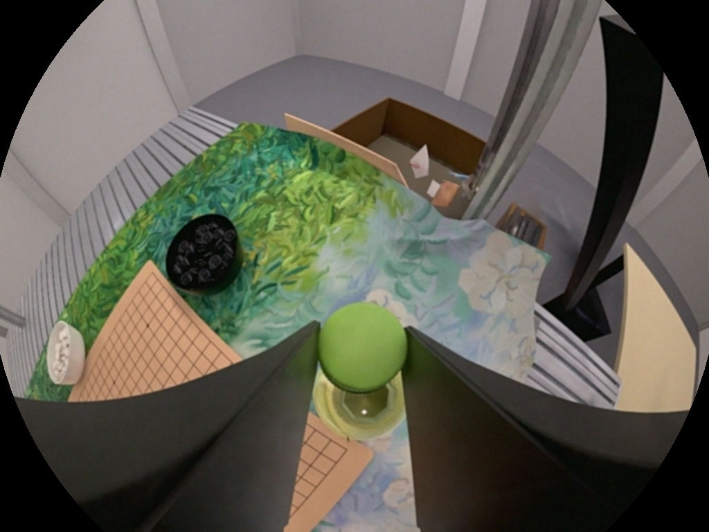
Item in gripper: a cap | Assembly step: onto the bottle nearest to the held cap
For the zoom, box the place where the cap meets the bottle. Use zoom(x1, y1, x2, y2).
zoom(250, 220, 510, 480)
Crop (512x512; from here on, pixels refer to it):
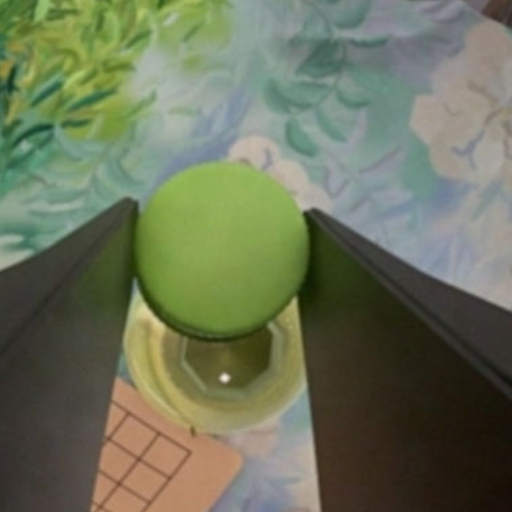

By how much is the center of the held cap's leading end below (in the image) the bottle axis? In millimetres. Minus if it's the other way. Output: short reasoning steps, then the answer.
Leading end at [216, 260], bottle at [233, 350]
Gap along the axis ≈ 16.5 mm
Pushed straight on, it lands at [213, 268]
Its miss has a component of 82.4 px toward the top of the picture
Scale that way ≈ 4.26 px/mm
Offset = 82.4 / 4.26 = 19.3 mm
Answer: -19.3
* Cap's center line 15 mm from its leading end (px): [221, 250]
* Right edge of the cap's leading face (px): [297, 259]
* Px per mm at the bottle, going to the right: 4.4
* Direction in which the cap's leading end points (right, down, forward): [-0.04, 0.45, 0.89]
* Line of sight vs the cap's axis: 8°
